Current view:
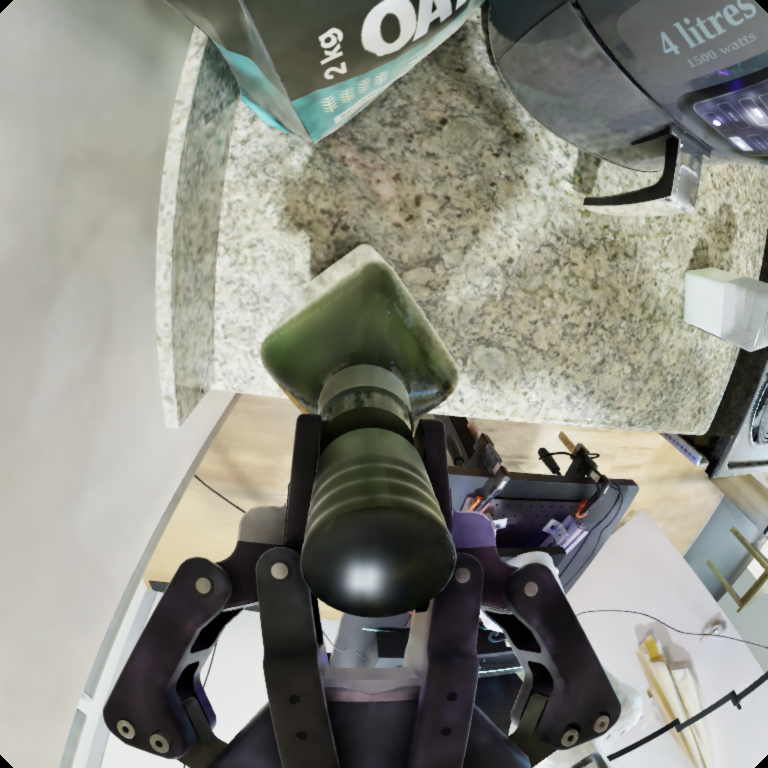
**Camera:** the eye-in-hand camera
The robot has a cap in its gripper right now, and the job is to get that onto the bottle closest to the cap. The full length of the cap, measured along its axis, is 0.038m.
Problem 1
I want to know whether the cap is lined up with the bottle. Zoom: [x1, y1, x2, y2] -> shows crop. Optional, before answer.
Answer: [170, 340, 500, 670]
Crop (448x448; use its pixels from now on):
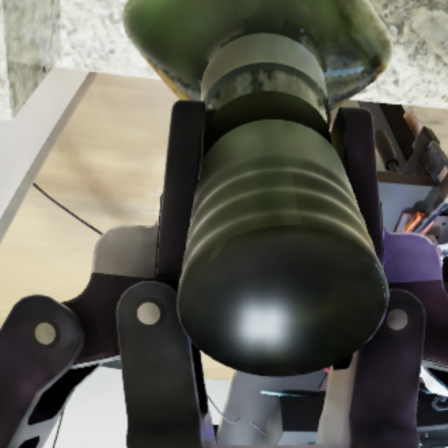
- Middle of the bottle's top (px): (267, 148)
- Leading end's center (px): (271, 187)
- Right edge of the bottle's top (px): (332, 143)
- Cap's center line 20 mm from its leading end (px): (277, 244)
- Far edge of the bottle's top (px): (270, 198)
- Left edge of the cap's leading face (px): (198, 191)
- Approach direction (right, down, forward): [-0.08, -0.40, 0.91]
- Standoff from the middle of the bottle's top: 6.0 mm
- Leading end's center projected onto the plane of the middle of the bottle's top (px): (270, 170)
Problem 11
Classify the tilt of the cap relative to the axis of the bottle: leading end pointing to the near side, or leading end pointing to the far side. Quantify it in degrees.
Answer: 9 degrees to the far side
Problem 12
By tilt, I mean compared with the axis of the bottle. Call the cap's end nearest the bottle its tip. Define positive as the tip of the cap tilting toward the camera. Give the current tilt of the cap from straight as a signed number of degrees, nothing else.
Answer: -9
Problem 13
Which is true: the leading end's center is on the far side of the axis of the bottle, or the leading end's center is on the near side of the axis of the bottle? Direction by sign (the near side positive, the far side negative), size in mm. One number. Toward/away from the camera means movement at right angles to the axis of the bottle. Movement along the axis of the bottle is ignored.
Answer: -5.9
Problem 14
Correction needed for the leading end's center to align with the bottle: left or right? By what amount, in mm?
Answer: 0.4 mm left
